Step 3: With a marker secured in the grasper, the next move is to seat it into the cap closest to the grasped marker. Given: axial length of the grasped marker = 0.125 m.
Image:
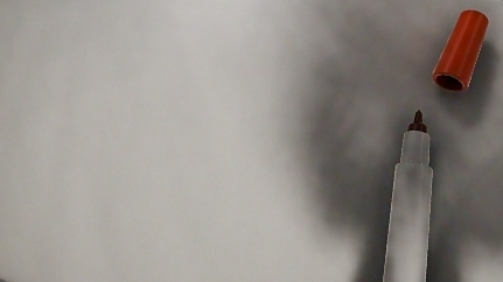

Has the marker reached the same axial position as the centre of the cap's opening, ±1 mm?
No
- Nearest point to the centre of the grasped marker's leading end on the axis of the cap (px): (437, 113)
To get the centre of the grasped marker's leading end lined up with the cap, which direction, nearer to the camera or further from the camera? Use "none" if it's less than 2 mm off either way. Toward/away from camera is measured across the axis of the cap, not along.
Nearer
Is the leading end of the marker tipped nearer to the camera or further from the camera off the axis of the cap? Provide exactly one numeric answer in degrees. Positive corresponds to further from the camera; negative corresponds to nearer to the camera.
4
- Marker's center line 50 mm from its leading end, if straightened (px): (373, 219)
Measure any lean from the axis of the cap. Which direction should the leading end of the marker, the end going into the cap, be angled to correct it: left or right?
right
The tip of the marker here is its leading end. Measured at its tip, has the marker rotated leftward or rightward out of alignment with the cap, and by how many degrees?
Leftward, 16°
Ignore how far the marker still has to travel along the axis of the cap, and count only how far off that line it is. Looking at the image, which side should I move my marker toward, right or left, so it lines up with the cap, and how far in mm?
Right, 7.7 mm
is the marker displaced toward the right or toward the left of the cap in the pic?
toward the left
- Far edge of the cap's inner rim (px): (446, 88)
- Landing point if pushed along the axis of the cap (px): (431, 79)
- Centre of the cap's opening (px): (449, 83)
